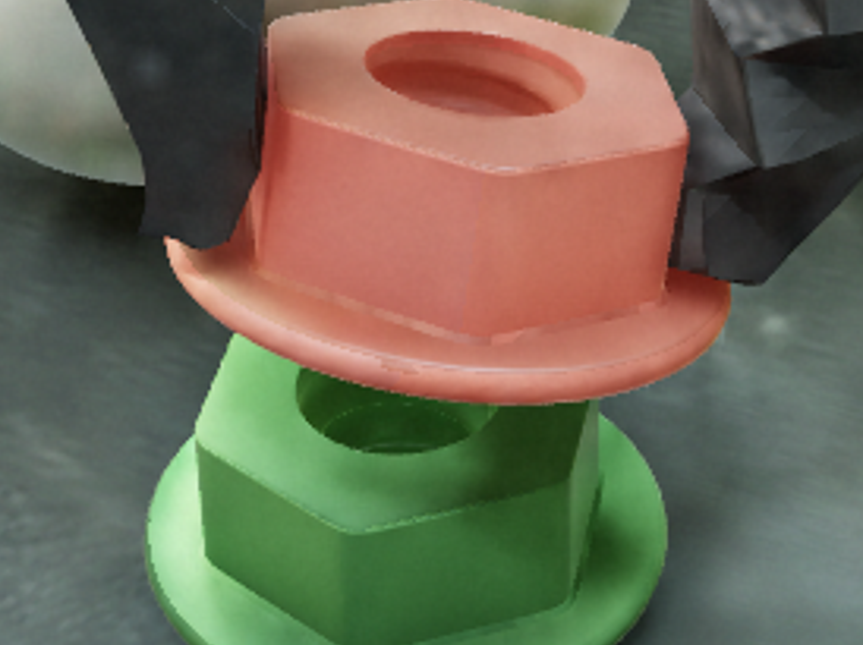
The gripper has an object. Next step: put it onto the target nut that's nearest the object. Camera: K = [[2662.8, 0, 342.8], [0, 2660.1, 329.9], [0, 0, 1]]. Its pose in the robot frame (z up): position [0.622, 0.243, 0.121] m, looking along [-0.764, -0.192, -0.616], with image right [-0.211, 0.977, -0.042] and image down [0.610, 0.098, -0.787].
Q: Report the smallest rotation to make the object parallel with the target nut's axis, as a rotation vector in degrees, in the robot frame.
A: [6, 12, 0]
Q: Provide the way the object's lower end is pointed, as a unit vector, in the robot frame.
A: [0.21, -0.11, -0.97]
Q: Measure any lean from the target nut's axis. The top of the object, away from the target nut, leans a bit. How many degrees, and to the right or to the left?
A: 9° to the right
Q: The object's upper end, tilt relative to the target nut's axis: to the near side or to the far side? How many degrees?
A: far side, 11 degrees
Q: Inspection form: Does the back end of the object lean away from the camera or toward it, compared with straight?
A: The back end leans 11° away from the camera.
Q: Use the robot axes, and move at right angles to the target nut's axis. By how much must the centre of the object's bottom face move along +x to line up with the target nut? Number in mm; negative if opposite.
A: 0
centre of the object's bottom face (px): (445, 272)
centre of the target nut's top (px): (399, 386)
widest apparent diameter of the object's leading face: 566 px
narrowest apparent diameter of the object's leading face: 246 px
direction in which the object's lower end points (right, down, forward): [-0.11, 0.88, 0.46]
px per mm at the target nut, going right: 15.8
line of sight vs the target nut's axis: 51 degrees
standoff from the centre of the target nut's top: 9 mm
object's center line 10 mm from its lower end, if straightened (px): (442, 136)
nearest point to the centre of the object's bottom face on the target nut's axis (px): (394, 268)
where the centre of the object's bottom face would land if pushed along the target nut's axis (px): (448, 391)
